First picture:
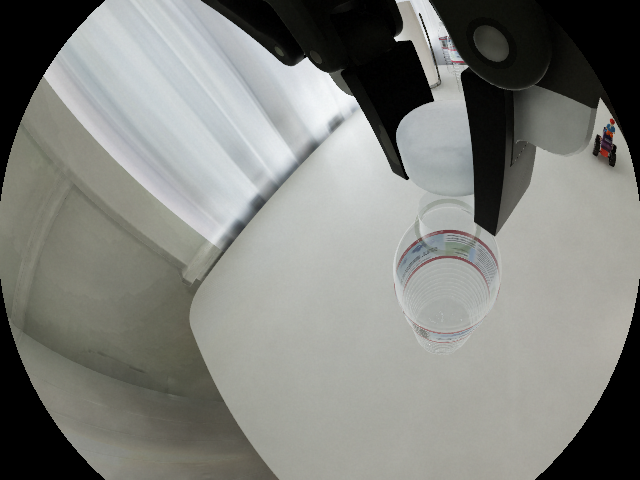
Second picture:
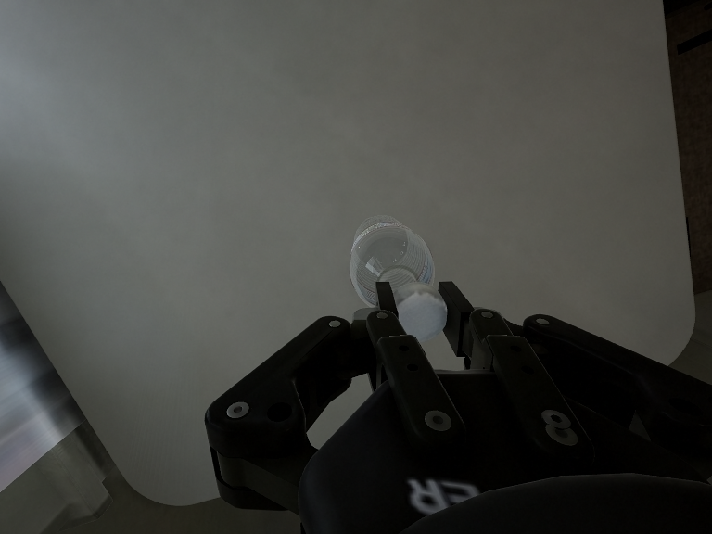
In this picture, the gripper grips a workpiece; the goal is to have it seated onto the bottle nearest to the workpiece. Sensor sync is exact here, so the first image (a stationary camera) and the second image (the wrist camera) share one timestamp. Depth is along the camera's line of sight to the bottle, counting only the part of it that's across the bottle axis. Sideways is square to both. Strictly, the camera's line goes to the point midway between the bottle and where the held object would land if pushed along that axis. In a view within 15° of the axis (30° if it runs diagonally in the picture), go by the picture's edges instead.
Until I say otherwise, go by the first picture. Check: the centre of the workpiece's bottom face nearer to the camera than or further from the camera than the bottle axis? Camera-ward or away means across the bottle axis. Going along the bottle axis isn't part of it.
nearer

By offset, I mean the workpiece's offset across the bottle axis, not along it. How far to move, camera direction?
3.5 mm away from the camera.

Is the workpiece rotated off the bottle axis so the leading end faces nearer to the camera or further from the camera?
further

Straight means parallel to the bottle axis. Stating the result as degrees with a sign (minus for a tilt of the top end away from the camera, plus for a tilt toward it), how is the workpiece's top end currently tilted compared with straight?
+3.8°

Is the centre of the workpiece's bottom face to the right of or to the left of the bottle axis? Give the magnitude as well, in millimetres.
3.5 mm right

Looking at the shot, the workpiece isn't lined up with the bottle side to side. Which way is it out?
Right
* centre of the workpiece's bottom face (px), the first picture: (453, 158)
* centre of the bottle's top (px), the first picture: (446, 207)
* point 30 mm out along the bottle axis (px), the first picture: (437, 134)
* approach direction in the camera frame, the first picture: [0.46, 0.55, 0.69]
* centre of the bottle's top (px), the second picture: (400, 292)
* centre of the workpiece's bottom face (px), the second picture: (415, 307)
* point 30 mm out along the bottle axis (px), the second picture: (407, 311)
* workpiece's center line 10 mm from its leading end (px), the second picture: (419, 316)
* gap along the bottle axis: 24.0 mm
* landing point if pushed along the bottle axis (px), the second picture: (408, 292)
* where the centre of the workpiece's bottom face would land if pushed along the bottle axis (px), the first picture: (456, 214)

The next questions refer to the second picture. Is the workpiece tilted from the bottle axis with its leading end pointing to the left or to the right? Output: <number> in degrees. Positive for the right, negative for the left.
0.0
